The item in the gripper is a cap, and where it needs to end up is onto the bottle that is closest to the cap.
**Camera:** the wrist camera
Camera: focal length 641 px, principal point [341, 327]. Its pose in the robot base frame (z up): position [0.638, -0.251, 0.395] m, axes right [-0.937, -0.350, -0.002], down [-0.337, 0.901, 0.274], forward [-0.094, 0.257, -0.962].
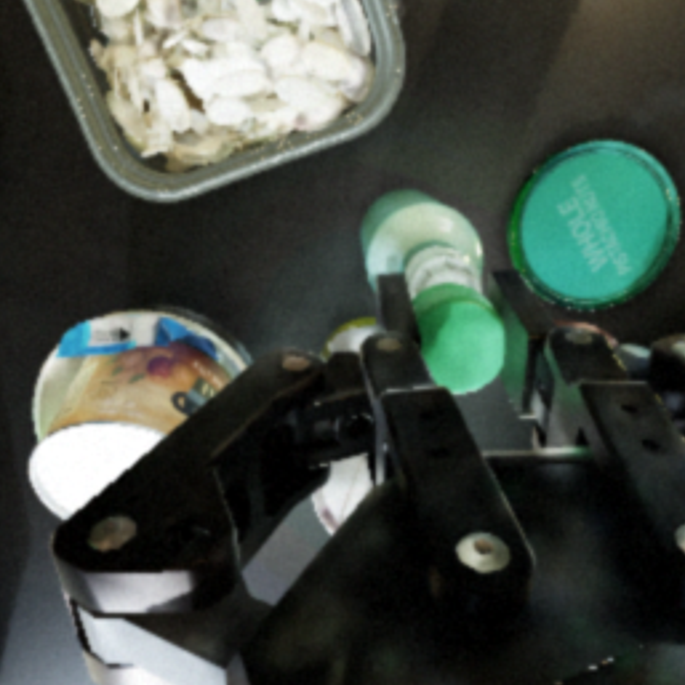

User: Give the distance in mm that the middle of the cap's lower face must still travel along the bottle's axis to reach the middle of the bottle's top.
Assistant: Unclear from this far: about 19 to 40 mm. A closer look would help.

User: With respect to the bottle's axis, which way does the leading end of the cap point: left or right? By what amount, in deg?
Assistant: 0°

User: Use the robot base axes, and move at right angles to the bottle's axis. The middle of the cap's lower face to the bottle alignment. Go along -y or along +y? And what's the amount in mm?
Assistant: 2.9 mm -y

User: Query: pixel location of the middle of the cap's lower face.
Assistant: [446, 326]

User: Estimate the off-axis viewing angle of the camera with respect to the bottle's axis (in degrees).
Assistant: 17

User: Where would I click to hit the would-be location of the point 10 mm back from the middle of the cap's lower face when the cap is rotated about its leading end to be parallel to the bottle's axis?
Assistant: [452, 337]

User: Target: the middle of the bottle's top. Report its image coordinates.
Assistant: [451, 300]

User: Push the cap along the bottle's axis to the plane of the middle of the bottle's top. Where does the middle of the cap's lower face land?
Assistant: [432, 303]

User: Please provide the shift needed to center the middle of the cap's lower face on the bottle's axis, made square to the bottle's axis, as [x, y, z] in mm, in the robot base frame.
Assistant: [-5.2, -2.9, 0.0]

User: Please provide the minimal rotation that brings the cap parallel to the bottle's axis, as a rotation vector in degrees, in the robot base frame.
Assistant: [-1, -1, 0]

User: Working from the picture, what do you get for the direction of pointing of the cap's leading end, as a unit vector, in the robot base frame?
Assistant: [-0.01, 0.02, -1.00]

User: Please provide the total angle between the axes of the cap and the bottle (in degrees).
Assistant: 1
